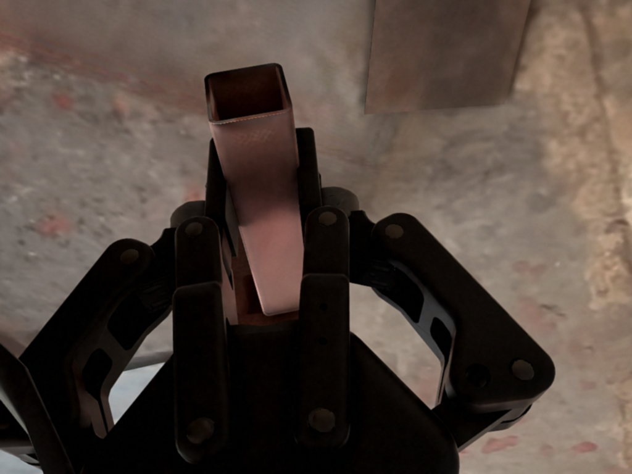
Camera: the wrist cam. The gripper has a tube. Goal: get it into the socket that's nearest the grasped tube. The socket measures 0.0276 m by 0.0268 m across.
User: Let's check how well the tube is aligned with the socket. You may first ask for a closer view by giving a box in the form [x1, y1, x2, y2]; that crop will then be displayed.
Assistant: [160, 30, 450, 320]
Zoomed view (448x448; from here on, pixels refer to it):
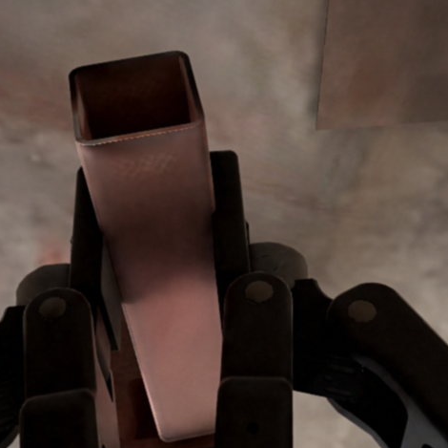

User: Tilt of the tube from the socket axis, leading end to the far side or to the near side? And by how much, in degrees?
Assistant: far side, 16°

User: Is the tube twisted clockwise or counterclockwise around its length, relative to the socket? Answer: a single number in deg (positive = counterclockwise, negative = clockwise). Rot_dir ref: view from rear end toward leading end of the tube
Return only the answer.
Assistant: 10

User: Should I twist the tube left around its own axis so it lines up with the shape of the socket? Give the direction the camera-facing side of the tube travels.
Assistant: yes

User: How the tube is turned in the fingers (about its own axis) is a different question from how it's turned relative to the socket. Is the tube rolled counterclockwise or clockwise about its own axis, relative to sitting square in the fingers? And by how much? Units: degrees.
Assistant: counterclockwise, 7°

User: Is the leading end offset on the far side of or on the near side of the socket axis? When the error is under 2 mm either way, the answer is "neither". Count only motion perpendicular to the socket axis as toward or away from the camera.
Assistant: near side

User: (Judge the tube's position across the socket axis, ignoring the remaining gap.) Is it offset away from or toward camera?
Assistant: Toward

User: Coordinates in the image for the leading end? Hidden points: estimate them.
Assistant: [195, 399]

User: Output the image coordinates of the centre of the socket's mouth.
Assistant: [166, 405]

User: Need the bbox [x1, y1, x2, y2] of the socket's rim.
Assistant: [117, 372, 211, 440]

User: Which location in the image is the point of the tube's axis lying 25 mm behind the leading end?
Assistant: [185, 350]

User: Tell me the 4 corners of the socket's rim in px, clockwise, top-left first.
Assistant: [127, 379], [211, 372], [208, 433], [117, 440]

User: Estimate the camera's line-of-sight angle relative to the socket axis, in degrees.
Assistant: 49°

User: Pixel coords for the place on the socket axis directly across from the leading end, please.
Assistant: [163, 393]

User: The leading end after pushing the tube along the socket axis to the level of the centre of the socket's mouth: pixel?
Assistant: [197, 411]

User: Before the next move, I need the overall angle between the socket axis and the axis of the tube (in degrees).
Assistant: 16°
